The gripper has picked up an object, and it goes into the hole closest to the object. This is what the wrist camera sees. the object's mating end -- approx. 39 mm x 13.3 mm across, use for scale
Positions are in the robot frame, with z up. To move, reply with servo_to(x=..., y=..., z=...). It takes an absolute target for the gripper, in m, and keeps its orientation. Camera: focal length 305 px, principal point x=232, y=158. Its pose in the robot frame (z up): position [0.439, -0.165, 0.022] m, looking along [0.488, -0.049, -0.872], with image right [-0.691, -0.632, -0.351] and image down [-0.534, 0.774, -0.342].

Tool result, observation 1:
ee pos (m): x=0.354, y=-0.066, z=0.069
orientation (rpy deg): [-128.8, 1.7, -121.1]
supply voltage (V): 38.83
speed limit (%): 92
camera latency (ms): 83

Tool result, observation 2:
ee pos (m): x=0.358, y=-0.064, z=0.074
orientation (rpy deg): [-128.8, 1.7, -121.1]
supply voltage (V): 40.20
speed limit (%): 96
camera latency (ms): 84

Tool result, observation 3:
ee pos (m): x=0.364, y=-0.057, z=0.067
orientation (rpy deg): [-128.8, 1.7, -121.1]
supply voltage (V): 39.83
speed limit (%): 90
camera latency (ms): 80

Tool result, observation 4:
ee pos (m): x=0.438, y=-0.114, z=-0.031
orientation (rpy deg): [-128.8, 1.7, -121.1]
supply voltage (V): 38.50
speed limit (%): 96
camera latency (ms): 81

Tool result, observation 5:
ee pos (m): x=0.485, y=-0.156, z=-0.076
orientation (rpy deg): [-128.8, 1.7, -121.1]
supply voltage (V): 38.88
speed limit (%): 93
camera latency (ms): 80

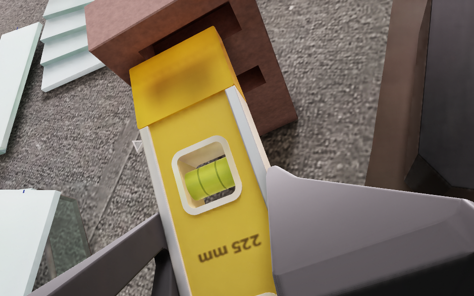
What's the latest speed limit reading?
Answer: 93%
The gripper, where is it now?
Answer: x=0.485, y=-0.156, z=-0.076
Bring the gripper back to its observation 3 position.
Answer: servo_to(x=0.364, y=-0.057, z=0.067)
